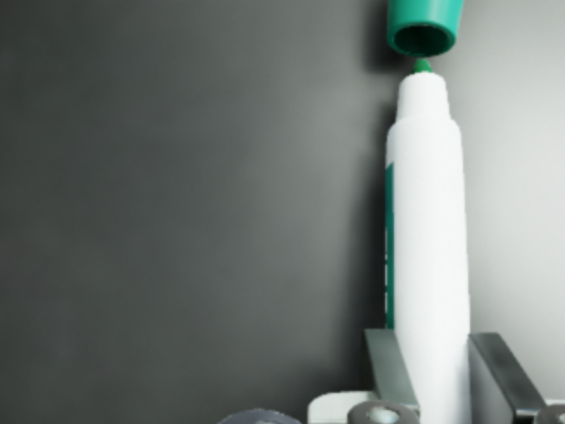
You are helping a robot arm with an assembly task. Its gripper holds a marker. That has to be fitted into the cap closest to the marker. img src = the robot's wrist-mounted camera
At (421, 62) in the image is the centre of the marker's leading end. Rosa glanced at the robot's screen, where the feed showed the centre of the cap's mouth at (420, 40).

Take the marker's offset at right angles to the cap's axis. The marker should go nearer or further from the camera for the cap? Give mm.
Nearer, 5 mm.
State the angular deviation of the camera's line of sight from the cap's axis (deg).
59
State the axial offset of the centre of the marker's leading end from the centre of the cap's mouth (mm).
3
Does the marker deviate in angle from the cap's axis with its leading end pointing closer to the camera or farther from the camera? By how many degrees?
9 degrees farther
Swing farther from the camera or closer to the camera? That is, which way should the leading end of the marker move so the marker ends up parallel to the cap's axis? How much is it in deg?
9 degrees closer
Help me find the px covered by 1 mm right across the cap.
4.1
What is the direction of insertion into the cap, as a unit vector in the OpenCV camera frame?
[0.17, -0.97, 0.18]
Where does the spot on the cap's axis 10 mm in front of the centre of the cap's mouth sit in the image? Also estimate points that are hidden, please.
(415, 78)
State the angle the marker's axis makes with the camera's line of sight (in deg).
52
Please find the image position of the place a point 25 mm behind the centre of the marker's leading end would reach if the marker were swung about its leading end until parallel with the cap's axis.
(407, 155)
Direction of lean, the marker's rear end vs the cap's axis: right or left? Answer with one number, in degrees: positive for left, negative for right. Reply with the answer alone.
-8
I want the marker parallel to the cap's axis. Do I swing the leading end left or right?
Right
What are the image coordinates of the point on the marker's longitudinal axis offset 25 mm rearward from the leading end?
(423, 148)
